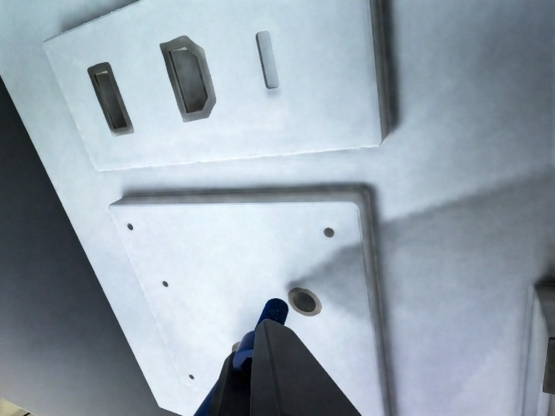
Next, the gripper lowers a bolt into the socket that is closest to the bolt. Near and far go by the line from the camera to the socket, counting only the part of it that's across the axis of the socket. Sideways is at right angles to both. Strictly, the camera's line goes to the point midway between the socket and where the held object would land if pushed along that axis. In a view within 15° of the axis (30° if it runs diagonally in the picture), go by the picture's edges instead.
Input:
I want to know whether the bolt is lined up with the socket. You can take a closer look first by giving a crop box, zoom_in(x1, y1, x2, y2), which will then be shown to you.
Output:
zoom_in(250, 250, 350, 350)
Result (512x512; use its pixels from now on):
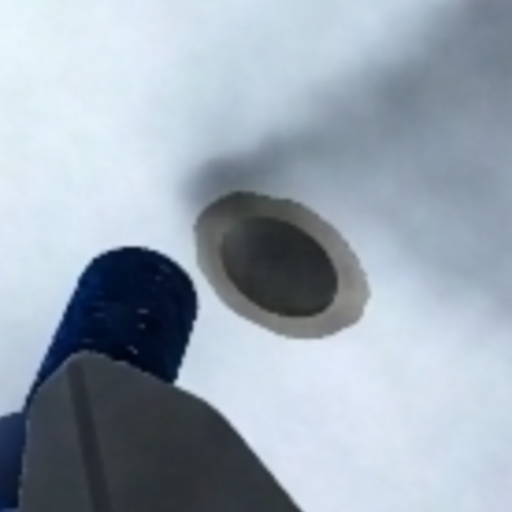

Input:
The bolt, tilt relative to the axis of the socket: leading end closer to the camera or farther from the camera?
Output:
Farther

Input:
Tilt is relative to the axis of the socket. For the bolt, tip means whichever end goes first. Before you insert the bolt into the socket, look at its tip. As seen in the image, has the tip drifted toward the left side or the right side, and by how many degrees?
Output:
The left side, 8 degrees

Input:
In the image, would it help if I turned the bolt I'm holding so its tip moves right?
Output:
Yes

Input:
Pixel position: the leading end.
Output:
(138, 295)

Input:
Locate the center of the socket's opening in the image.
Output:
(278, 267)

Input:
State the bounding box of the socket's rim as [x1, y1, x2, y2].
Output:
[220, 216, 337, 318]

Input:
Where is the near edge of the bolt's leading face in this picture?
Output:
(163, 249)

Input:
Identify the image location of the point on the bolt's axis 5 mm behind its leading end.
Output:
(122, 338)

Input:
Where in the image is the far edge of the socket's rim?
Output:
(254, 304)

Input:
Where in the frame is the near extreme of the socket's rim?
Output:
(302, 229)

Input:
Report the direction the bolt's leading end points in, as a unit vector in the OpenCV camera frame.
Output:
[0.21, -0.30, 0.93]

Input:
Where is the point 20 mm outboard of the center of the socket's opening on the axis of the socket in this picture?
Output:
(160, 477)

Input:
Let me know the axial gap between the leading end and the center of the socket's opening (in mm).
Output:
7 mm

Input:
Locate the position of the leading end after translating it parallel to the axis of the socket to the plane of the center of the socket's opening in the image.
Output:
(182, 228)

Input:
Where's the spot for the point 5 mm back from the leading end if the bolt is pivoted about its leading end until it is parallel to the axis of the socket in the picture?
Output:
(106, 345)
